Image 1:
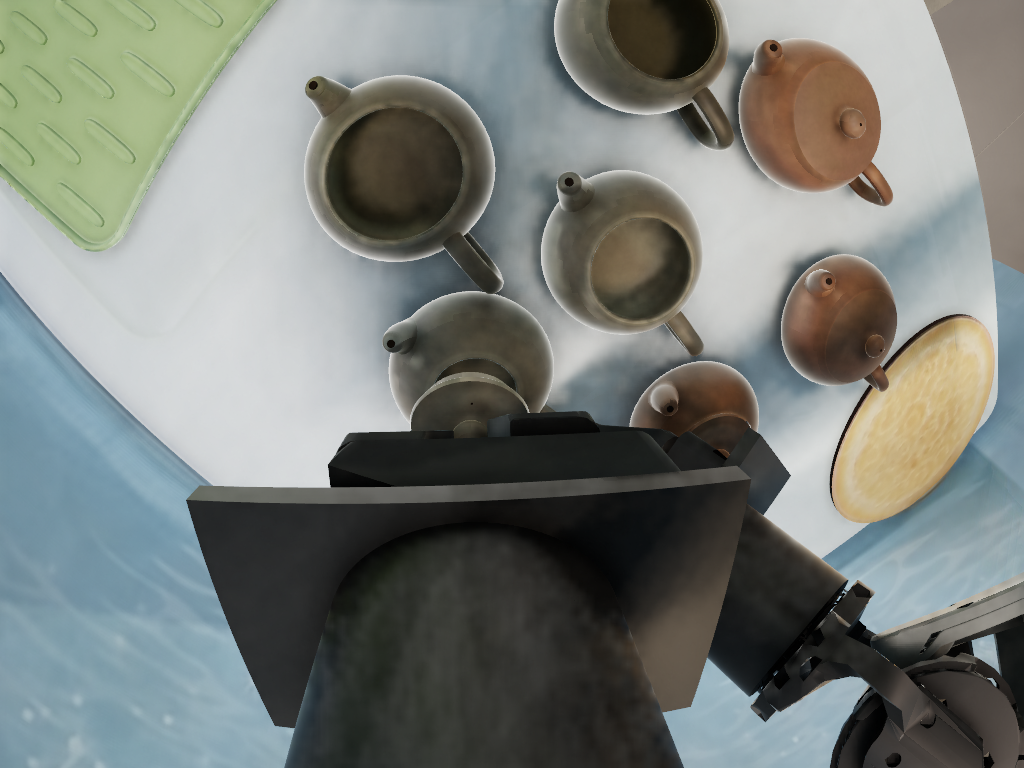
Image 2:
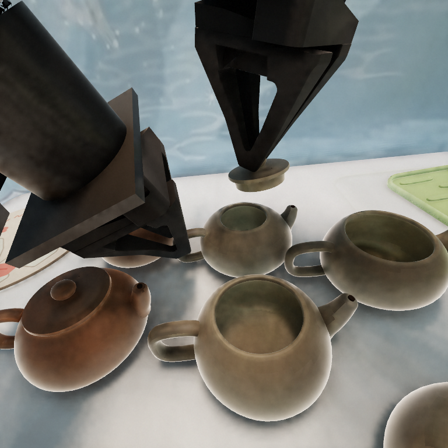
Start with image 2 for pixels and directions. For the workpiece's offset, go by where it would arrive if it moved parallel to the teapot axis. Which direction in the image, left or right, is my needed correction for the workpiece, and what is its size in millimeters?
Left, 15 mm

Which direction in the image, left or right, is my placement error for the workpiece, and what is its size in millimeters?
Right, 15 mm

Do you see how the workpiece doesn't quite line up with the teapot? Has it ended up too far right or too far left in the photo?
It's ended up too far right.

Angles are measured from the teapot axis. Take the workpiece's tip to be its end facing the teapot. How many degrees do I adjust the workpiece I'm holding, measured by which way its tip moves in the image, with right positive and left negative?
-7°

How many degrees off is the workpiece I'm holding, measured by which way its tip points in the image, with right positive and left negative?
7°

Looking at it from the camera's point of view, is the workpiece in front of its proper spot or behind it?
front

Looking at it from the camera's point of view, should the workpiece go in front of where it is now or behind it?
behind

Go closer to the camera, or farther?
Farther.

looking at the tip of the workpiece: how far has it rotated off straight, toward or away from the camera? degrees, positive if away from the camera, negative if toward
-7°

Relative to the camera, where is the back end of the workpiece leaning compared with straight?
Away from the camera
